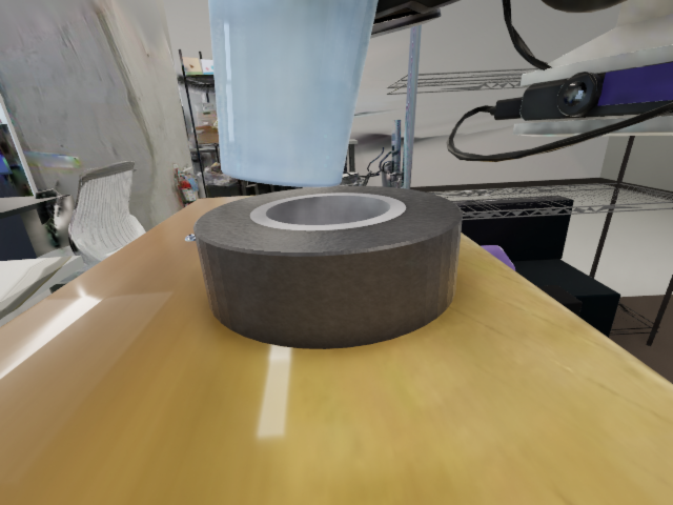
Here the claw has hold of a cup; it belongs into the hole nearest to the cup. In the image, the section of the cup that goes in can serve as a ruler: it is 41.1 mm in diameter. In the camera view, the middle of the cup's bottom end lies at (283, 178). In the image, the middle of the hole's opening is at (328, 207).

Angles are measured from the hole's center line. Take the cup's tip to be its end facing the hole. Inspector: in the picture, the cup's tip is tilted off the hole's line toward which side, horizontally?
Left
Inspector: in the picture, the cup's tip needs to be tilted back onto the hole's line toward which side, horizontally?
Right
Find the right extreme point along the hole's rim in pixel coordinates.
(388, 203)
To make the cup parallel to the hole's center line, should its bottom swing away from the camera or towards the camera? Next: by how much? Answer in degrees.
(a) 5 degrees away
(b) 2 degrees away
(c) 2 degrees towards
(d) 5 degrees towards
b
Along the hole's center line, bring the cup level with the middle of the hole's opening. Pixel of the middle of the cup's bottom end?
(286, 210)
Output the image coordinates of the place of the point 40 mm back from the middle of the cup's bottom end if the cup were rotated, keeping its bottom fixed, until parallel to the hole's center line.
(268, 35)
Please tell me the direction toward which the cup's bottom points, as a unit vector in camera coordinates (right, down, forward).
[-0.11, 0.94, 0.31]
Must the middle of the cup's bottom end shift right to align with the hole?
Yes
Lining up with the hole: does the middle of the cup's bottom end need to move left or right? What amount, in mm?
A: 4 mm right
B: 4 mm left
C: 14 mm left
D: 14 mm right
D
